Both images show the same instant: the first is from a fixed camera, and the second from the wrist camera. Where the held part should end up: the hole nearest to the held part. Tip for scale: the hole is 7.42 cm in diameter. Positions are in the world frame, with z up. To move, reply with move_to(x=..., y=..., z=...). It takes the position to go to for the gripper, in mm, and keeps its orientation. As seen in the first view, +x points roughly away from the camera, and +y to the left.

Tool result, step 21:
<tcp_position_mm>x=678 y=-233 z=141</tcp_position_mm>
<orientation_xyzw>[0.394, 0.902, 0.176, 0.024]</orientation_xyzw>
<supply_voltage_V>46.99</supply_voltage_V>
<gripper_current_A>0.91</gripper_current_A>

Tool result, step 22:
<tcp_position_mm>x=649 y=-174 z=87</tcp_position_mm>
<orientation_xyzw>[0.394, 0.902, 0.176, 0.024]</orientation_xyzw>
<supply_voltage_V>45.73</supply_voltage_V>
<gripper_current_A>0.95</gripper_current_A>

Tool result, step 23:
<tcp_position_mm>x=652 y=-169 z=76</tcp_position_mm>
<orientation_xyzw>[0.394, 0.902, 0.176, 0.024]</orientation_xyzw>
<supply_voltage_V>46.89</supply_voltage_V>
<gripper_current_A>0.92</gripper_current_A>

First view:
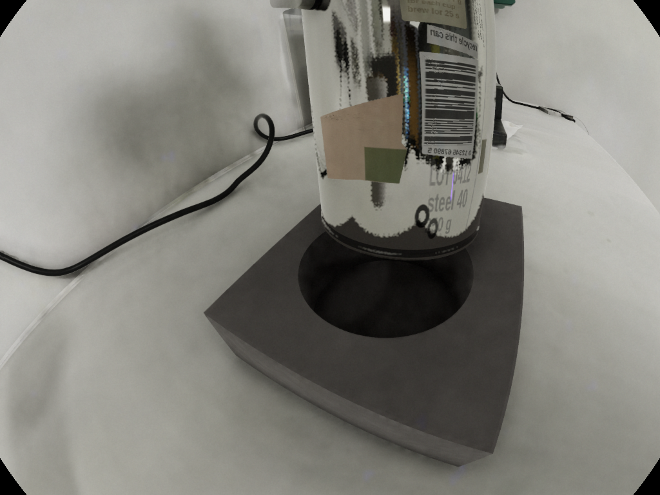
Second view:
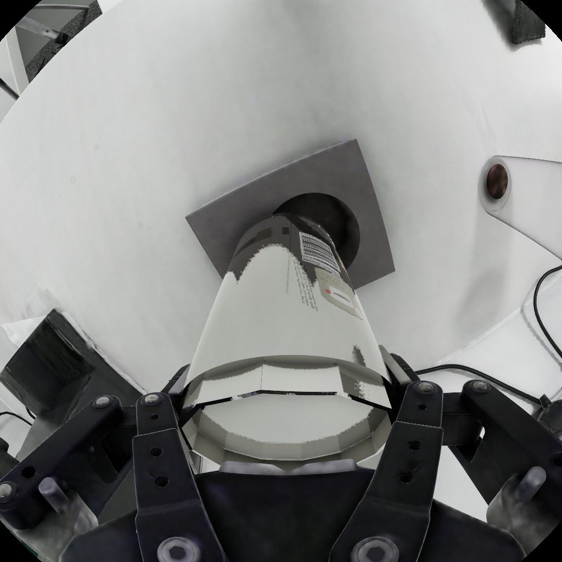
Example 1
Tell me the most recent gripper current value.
0.92 A
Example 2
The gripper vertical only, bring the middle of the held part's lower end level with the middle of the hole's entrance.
move_to(x=652, y=-169, z=67)
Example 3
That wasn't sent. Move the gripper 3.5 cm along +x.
move_to(x=687, y=-169, z=76)
